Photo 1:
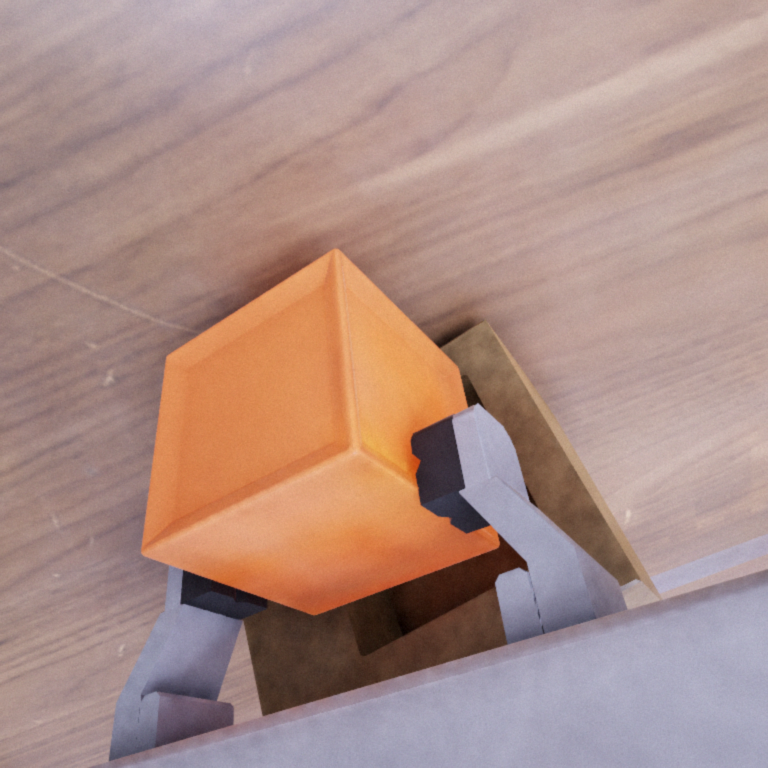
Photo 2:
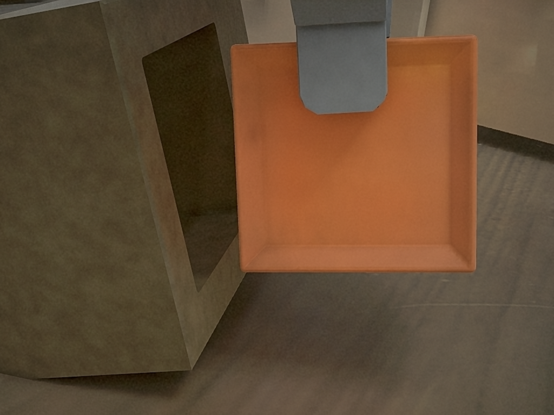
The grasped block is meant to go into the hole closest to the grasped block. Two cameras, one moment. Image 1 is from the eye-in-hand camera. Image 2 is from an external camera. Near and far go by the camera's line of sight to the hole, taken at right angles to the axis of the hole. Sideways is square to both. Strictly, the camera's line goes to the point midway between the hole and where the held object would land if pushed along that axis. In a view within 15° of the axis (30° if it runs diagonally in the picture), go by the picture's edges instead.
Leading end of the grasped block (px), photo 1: [389, 487]
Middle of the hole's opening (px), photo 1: [416, 507]
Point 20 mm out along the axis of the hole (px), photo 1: [381, 486]
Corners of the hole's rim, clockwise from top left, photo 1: [305, 473], [466, 373], [561, 551], [361, 658]
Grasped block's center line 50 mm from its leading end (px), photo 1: [255, 402]
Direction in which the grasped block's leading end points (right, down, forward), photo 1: [0.56, 0.46, 0.68]
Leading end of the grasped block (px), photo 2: [254, 149]
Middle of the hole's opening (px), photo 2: [206, 146]
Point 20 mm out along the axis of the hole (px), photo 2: [280, 137]
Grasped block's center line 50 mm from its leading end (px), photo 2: [450, 145]
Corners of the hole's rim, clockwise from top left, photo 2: [140, 58], [214, 21], [253, 209], [197, 294]
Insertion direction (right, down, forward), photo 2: [-0.96, 0.10, 0.25]
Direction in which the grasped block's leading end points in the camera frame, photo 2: [-0.99, 0.01, 0.15]
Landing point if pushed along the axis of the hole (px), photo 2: [210, 155]
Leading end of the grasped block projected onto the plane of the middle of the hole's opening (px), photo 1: [410, 500]
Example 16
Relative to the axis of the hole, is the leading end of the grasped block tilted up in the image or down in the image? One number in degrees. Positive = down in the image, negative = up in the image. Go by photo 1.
1
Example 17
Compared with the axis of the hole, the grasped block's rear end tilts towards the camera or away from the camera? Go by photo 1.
Away
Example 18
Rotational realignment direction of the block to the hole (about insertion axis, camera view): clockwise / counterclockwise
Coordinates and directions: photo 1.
counterclockwise
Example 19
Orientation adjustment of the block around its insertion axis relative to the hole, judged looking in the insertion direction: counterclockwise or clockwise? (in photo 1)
counterclockwise
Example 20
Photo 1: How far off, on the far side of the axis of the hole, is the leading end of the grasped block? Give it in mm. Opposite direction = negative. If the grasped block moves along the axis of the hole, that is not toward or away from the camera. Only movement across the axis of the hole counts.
2.8
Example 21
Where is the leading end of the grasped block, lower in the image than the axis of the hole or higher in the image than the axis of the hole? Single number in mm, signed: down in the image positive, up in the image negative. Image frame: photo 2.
2.4
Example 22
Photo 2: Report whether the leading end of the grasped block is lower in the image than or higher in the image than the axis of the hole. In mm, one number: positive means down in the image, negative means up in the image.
2.4
